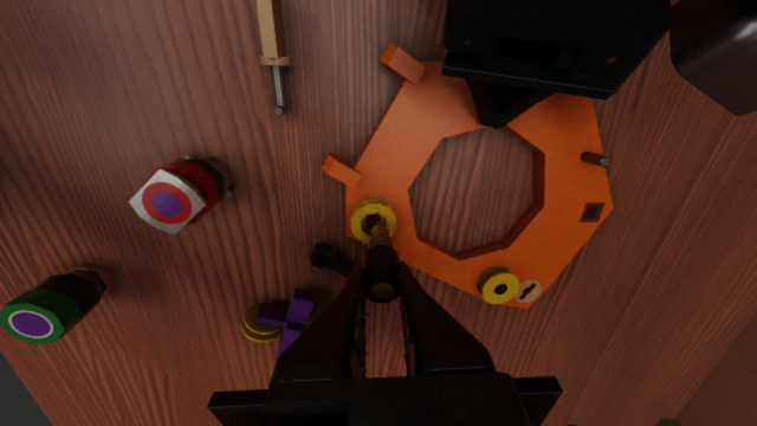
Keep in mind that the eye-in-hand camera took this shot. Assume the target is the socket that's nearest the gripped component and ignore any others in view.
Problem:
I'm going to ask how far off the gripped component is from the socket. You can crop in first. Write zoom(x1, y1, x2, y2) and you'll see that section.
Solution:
zoom(330, 190, 450, 310)
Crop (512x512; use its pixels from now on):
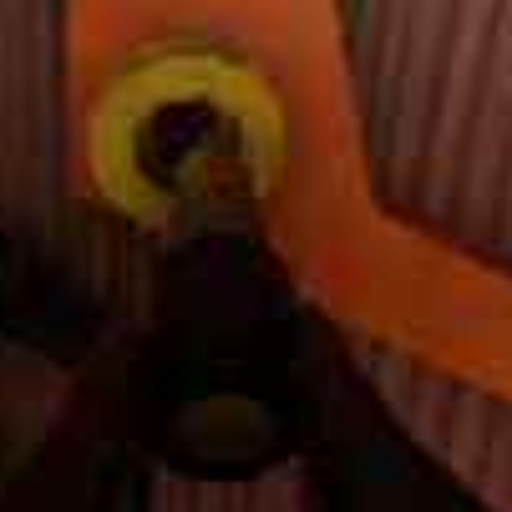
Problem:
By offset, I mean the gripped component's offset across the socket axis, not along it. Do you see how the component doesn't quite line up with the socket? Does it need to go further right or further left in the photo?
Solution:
It needs to go further left.
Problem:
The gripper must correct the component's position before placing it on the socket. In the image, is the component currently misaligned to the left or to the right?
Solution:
To the right
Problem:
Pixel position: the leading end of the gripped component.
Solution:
(214, 165)
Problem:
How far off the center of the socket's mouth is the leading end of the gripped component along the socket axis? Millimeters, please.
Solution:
12.7 mm
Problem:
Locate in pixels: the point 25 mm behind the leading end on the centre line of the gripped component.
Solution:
(218, 273)
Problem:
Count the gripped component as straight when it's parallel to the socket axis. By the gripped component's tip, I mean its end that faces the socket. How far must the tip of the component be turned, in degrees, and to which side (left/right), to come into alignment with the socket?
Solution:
6.8 degrees, left
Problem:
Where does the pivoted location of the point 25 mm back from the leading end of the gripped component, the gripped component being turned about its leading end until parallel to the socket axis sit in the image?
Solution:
(233, 246)
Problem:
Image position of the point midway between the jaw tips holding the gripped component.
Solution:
(220, 341)
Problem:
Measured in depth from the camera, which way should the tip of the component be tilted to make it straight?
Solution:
Away from the camera
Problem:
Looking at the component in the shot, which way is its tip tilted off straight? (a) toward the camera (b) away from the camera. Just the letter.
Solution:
a
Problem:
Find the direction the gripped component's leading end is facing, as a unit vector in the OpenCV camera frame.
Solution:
[-0.02, -0.58, 0.82]
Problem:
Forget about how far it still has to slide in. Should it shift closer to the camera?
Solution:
No
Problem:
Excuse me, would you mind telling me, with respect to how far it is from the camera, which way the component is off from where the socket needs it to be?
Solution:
Too near the camera
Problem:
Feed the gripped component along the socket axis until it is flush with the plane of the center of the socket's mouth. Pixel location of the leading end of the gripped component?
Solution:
(206, 132)
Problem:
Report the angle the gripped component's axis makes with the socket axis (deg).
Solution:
12.1
